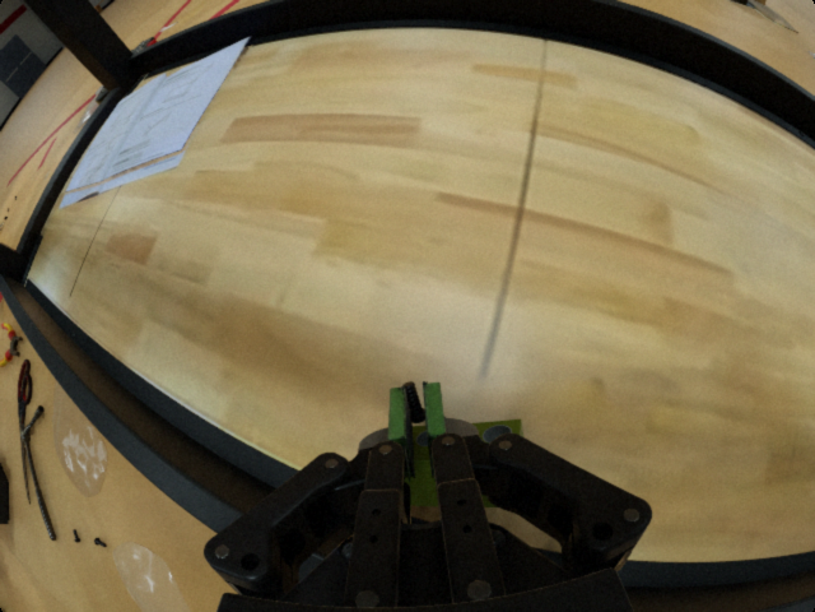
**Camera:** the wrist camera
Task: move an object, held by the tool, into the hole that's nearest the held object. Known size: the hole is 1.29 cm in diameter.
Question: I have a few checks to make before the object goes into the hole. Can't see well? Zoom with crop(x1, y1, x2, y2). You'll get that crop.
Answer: crop(360, 340, 490, 470)
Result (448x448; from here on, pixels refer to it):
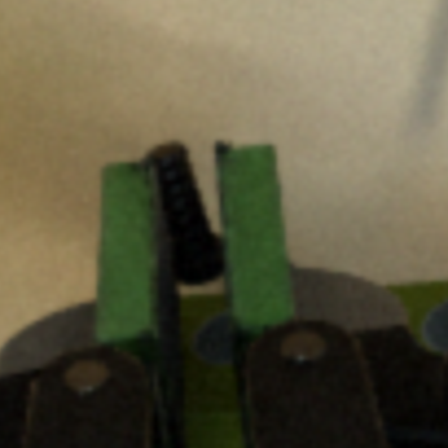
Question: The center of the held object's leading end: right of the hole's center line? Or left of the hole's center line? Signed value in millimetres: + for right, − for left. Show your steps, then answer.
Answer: Leading end at [204, 275], hole at [239, 334]
Gap along the axis ≈ 10.9 mm
Pushed straight in, it lands at [224, 336]
Its miss has a component of 15.1 px left
Scale that way ≈ 7.13 px/mm
Offset = 15.1 / 7.13 = 2.1 mm
=> -2.1
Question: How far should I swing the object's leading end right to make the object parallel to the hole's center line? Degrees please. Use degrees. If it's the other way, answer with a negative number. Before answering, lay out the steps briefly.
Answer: Leading end at [204, 275]
10 mm back along its center line: [184, 212]
If it were straight, that would be at [185, 215]
The difference has a component of 0.0 px right
At about 7.5 px/mm, that's 0.0 / 7.5 = 0.0 mm
Its back end leans asin(0.0 / 10) = 0° that way
=> 0
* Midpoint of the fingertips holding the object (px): [194, 218]
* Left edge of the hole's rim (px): [195, 347]
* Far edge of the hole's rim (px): [231, 310]
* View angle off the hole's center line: 55°
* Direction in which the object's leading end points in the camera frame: [0.28, 0.95, 0.14]
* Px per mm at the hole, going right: 7.1
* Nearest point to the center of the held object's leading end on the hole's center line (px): [219, 272]
